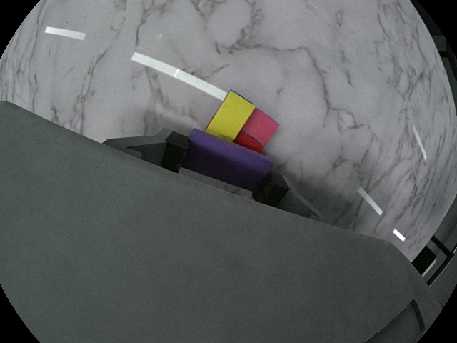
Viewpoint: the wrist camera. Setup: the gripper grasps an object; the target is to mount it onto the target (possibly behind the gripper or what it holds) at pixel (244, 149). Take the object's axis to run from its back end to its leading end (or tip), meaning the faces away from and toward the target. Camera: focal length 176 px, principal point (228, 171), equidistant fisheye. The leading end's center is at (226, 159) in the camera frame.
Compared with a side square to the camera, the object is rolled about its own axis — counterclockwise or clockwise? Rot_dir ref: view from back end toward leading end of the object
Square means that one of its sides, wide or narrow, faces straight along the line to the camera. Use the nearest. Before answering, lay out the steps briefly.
Across its leading end, its midline runs from (187, 144) to (262, 172)
Square to the camera, that would run from (185, 162) to (267, 156)
So it's rolled about 27° clockwise
Answer: Clockwise
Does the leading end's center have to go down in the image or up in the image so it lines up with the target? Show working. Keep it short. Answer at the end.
Leading end at (226, 159), target at (244, 149)
Gap along the axis ≈ 35.6 mm
Pushed straight on, it lands at (225, 143)
Its miss has a component of 5.9 px up in the image
Scale that way ≈ 1.35 px/mm
Offset = 5.9 / 1.35 = 4.4 mm
Answer: Down
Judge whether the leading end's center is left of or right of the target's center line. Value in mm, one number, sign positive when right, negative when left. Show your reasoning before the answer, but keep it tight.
Leading end at (226, 159), target at (244, 149)
Gap along the axis ≈ 35.6 mm
Pushed straight on, it lands at (225, 143)
Its miss has a component of 19.5 px left
Scale that way ≈ 1.39 px/mm
Offset = 19.5 / 1.39 = 14.0 mm
Answer: -14.0
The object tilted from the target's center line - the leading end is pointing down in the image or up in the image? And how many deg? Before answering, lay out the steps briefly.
Leading end at (226, 159)
10 mm back along its center line: (227, 168)
If it were straight, that would be at (227, 165)
The difference has a component of 2.8 px down in the image
At about 2.01 px/mm, that's 2.8 / 2.01 = 1.4 mm
Its back end leans asin(1.4 / 10) = 8° that way, so its leading end points up in the image
Answer: 8° up
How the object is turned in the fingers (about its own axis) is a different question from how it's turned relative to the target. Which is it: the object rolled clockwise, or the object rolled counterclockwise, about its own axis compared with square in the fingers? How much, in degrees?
1° counterclockwise
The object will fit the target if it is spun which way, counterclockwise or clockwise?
clockwise
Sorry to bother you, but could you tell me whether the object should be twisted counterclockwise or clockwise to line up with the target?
Clockwise
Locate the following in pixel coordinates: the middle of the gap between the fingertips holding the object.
(224, 164)
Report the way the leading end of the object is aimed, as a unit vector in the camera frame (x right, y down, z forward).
[-0.04, -0.50, 0.86]
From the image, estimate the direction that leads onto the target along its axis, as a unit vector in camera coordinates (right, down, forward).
[-0.04, -0.37, 0.93]
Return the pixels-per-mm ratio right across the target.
1.4
